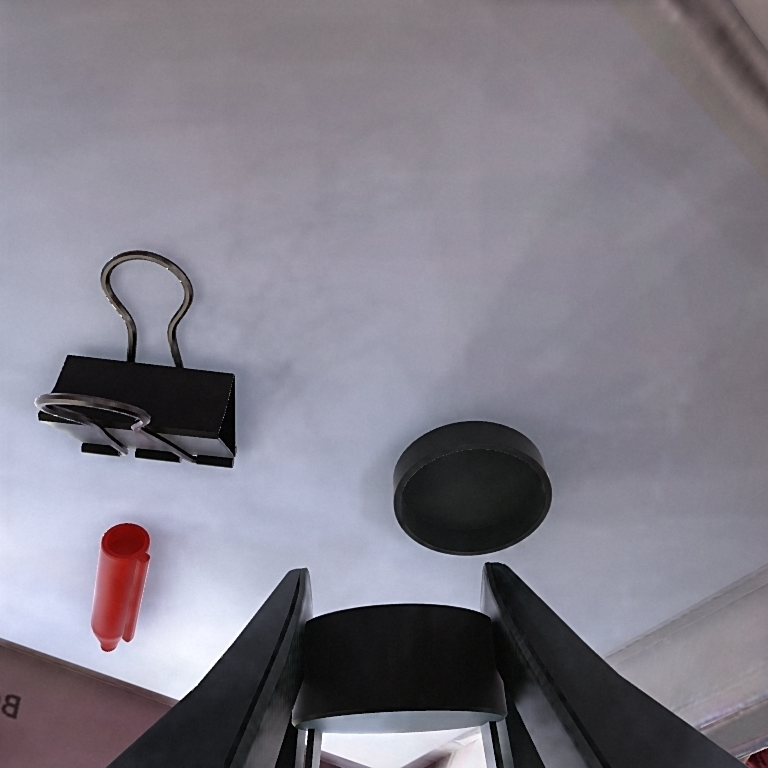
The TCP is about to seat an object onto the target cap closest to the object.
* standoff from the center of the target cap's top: 26.3 mm
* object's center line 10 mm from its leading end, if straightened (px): [396, 692]
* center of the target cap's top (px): [472, 505]
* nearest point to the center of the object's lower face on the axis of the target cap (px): [493, 627]
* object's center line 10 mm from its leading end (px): [398, 700]
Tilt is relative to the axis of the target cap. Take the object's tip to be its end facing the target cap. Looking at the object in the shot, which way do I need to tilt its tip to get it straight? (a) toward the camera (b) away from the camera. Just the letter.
b
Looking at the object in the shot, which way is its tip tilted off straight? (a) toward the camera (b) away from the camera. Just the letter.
a
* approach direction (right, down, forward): [0.00, -0.56, 0.83]
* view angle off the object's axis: 77°
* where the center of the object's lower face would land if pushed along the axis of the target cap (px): [393, 507]
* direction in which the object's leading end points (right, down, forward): [-0.03, -0.81, 0.59]
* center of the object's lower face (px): [395, 629]
